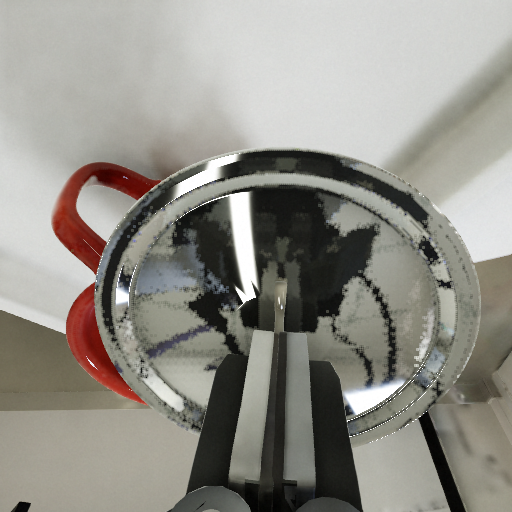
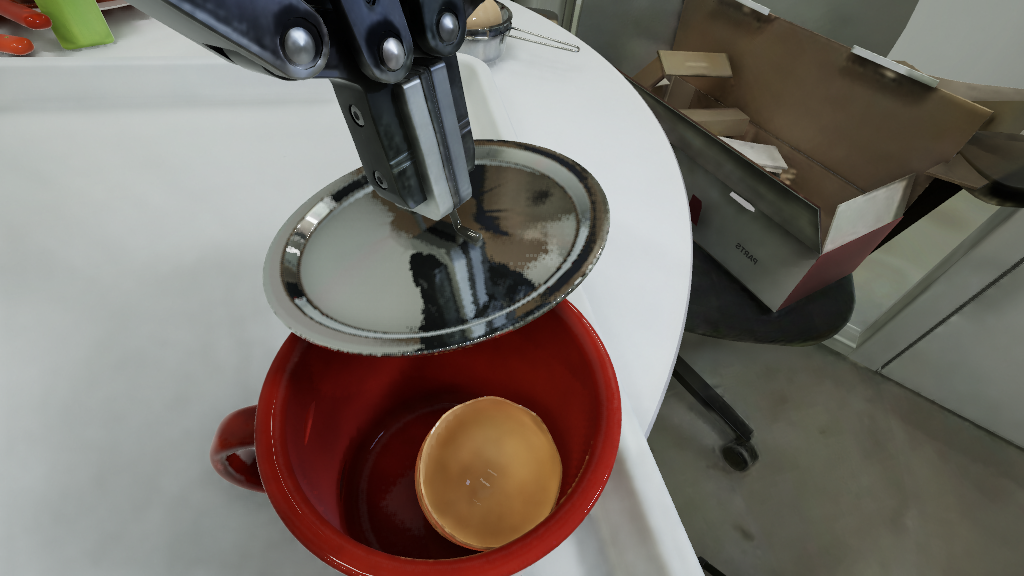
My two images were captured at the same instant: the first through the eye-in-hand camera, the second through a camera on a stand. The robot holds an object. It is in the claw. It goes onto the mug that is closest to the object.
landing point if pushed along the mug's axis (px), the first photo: (276, 298)
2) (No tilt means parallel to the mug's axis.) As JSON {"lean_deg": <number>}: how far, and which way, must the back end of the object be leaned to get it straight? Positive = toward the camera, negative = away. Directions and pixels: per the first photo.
{"lean_deg": -12}
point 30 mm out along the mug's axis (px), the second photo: (445, 308)
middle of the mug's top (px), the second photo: (448, 380)
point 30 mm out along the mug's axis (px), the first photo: (180, 444)
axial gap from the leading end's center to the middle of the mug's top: 12.3 mm
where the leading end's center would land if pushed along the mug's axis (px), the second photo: (441, 259)
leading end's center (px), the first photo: (278, 330)
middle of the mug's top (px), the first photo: (195, 358)
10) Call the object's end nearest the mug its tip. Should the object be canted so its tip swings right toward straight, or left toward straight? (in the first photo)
Left
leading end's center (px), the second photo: (440, 231)
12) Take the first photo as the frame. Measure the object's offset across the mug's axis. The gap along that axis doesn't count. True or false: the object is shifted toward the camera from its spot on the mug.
True
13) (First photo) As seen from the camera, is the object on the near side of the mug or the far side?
near
